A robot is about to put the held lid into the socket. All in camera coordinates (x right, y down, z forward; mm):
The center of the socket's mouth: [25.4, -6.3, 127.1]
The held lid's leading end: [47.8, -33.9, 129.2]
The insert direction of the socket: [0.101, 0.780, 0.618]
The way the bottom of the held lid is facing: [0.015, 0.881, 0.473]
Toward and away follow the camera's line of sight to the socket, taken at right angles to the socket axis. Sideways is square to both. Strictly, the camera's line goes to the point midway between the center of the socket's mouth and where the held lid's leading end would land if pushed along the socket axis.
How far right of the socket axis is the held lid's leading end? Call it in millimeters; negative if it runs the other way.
+18.7
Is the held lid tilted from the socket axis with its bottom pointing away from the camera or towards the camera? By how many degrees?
11 degrees towards
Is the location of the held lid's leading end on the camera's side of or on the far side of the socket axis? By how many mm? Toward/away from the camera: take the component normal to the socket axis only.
24.3 mm to the far side
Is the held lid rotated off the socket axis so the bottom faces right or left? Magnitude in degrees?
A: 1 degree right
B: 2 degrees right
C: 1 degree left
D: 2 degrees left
D
